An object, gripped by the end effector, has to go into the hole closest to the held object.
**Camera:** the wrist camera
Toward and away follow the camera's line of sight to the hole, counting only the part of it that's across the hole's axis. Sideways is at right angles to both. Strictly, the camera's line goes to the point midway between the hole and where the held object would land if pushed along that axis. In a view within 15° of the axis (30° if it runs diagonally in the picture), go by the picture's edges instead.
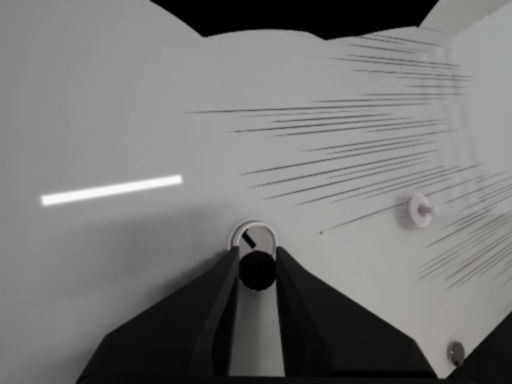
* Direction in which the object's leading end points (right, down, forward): [0.00, 0.15, 0.99]
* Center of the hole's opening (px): (258, 245)
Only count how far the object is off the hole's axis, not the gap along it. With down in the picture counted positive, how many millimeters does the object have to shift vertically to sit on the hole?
-11.7 mm
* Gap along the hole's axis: 4.6 mm
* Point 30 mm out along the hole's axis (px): (288, 251)
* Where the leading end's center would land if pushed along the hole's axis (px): (253, 267)
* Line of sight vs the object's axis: 9.6°
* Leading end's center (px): (257, 269)
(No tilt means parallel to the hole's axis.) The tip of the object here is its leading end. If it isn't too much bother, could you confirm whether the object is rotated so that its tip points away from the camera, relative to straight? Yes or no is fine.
Yes
